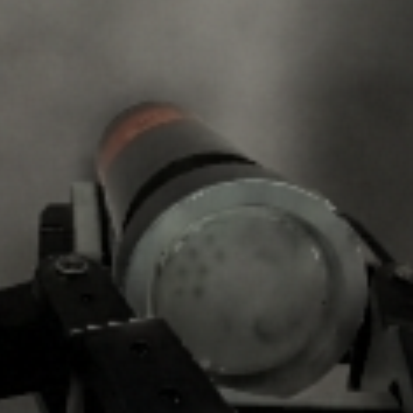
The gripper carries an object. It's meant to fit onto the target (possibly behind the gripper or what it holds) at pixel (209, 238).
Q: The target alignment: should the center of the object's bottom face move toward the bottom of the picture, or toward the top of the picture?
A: down
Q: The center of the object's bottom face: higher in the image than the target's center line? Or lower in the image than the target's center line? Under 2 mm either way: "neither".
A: higher
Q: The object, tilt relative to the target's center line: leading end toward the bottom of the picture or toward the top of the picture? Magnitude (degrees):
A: 0.0°
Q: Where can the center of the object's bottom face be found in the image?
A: [226, 271]
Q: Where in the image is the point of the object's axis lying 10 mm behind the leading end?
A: [240, 293]
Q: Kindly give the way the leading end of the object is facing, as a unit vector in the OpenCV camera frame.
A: [-0.02, -0.25, 0.97]
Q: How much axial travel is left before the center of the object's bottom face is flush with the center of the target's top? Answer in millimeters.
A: 33.6 mm
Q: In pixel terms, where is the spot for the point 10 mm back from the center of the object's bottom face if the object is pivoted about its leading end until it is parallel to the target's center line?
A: [240, 293]
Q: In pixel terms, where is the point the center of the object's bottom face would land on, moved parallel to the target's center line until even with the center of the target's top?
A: [191, 215]
